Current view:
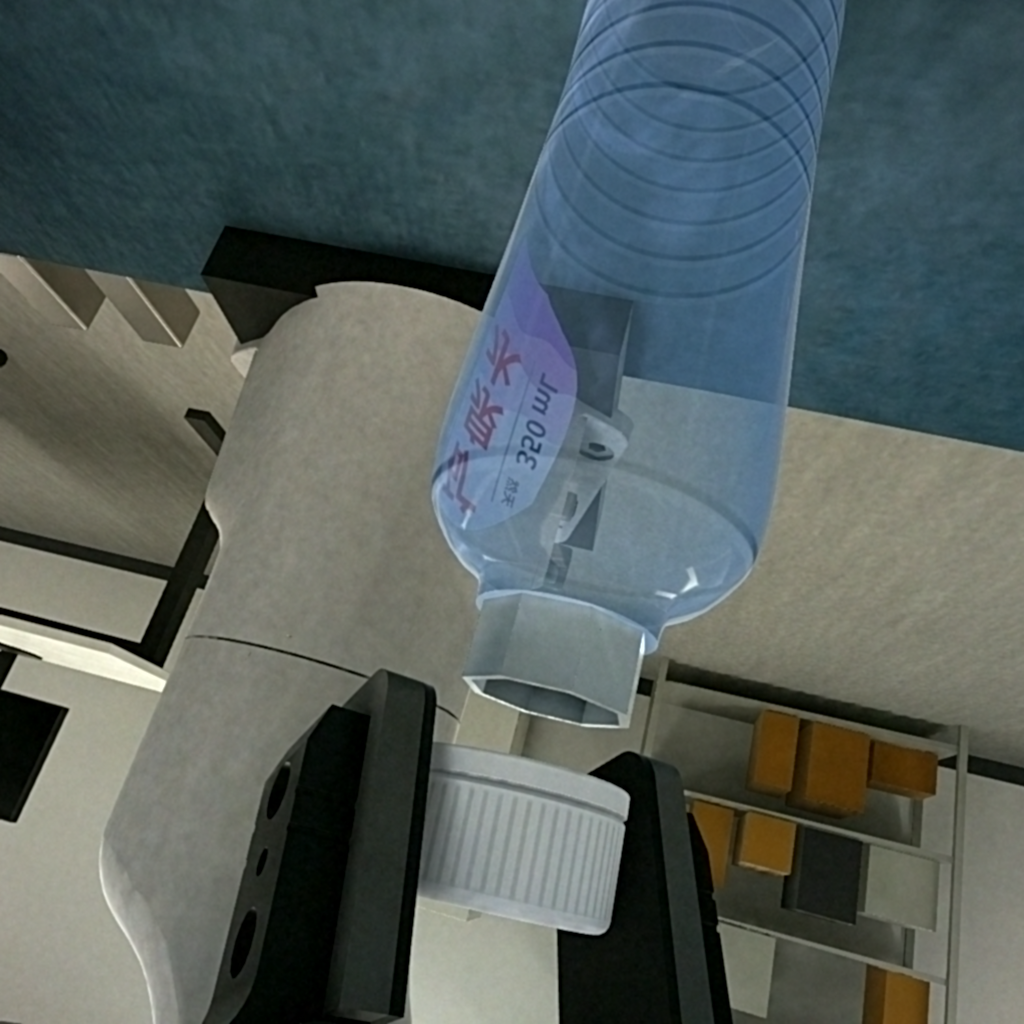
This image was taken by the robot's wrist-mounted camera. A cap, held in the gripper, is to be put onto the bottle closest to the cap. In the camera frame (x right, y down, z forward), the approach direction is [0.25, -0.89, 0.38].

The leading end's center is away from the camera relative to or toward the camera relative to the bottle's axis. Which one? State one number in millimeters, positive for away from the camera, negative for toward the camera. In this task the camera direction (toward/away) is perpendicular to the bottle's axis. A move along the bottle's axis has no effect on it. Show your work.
Leading end at (508, 771), bottle at (546, 703)
Gap along the axis ≈ 12.6 mm
Pushed straight on, it lands at (531, 681)
Its miss has a component of 17.0 px toward the camera
Scale that way ≈ 1.28 px/mm
Offset = 17.0 / 1.28 = 13.3 mm
Final answer: -13.3

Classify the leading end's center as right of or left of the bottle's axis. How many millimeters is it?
3.0 mm left

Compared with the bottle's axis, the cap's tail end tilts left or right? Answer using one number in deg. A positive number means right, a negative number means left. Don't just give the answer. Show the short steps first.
Leading end at (508, 771)
10 mm back along its center line: (492, 849)
If it were straight, that would be at (488, 848)
The difference has a component of 4.0 px right
At about 7.68 px/mm, that's 4.0 / 7.68 = 0.5 mm
Its tail end leans asin(0.5 / 10) = 3° that way, so its leading end points left
Final answer: 3
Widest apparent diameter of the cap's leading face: 244 px
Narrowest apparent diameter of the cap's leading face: 32 px
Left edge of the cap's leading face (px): (390, 745)
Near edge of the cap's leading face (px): (510, 753)
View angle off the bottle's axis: 80 degrees
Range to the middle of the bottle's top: 13.1 cm
